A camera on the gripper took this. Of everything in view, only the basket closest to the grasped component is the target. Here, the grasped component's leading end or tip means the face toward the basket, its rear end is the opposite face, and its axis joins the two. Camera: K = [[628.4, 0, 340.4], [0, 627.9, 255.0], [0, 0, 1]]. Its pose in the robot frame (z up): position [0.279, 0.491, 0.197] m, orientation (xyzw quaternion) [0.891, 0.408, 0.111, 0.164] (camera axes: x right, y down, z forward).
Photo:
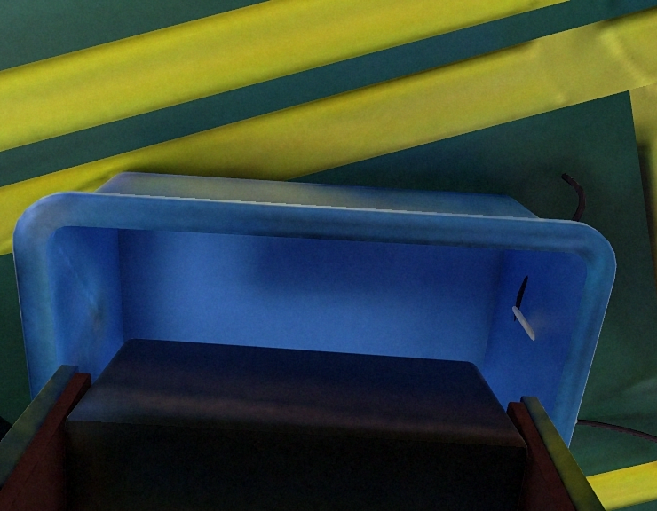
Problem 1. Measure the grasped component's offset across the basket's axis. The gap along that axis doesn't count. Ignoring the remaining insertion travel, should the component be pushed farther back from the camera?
Yes.

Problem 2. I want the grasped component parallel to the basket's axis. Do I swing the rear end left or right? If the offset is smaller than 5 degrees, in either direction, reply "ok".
ok

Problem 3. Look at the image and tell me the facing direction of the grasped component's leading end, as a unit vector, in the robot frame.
[0.13, -0.09, -0.99]

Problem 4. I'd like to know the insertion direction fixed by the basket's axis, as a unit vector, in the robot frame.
[0.00, 0.00, -1.00]

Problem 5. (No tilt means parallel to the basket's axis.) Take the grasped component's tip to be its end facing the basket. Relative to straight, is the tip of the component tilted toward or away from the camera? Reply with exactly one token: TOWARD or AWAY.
AWAY

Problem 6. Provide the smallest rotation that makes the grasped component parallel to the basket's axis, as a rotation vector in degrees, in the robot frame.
[5, 7, 0]

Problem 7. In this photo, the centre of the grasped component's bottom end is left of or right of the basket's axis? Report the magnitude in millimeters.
Left, 4.2 mm

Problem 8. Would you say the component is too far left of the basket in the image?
Yes

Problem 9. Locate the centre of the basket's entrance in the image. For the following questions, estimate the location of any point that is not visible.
(317, 388)

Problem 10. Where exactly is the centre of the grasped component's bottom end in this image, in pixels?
(300, 389)

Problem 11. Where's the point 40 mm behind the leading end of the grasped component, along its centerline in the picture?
(298, 481)

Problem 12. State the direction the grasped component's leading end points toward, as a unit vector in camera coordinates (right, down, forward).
[-0.05, -0.24, 0.97]

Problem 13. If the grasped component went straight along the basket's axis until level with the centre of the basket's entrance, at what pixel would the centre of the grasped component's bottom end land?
(300, 376)

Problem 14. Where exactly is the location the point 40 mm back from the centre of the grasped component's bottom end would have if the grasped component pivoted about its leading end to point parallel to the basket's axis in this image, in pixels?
(302, 507)
